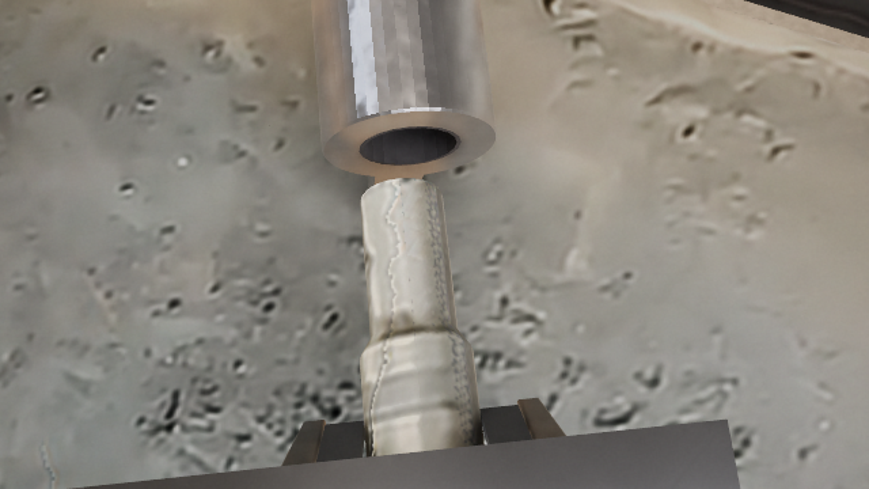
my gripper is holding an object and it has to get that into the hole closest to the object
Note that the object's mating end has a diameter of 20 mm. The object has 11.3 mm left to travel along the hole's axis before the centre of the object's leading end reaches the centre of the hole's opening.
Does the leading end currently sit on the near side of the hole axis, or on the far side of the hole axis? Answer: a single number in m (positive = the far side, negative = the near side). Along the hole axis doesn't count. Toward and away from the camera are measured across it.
0.0000
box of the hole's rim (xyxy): [363, 128, 456, 163]
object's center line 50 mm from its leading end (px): [423, 423]
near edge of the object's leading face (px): [398, 177]
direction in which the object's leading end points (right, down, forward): [-0.10, -0.91, 0.39]

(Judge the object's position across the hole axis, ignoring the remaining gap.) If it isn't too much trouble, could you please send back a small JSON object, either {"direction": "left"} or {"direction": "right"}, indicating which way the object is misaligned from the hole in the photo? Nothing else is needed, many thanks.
{"direction": "left"}
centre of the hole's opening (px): [410, 146]
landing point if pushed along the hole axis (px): [396, 148]
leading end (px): [401, 196]

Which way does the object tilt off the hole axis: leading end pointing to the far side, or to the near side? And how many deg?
far side, 8 degrees

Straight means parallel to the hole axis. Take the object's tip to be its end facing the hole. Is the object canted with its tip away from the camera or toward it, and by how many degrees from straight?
Tip away from the camera, 8°
